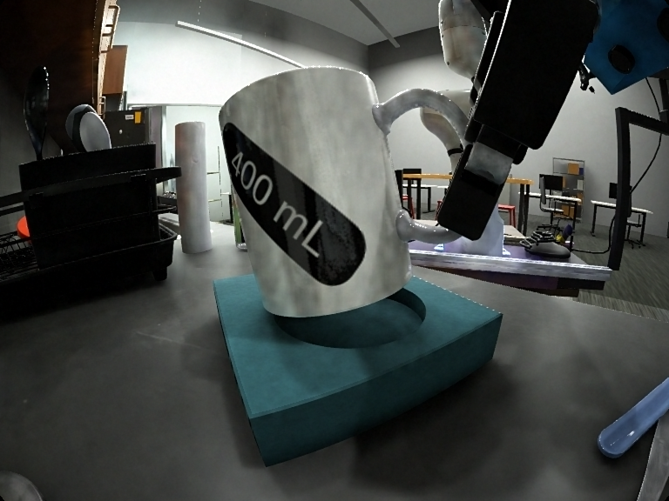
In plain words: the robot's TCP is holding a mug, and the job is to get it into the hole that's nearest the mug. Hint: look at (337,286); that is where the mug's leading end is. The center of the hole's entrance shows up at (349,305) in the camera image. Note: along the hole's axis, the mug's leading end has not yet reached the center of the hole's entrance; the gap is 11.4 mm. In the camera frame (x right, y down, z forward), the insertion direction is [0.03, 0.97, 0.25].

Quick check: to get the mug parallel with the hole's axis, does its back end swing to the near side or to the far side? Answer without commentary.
near side

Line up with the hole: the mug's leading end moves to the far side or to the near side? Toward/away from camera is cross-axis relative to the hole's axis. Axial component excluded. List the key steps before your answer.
Leading end at (337,286), hole at (349,305)
Gap along the axis ≈ 11.4 mm
Pushed straight in, it lands at (337,304)
Its miss has a component of 1.5 px to the far side
Scale that way ≈ 0.76 px/mm
Offset = 1.5 / 0.76 = 2.0 mm
=> near side

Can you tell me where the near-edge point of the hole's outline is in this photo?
(352,348)

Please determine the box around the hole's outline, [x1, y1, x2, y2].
[273, 279, 426, 348]

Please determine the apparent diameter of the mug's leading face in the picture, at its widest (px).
152 px

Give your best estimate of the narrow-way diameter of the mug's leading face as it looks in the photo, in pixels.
44 px

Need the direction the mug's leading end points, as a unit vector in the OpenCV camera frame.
[0.21, 0.97, 0.15]

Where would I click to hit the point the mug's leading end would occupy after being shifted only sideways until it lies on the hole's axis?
(349,287)
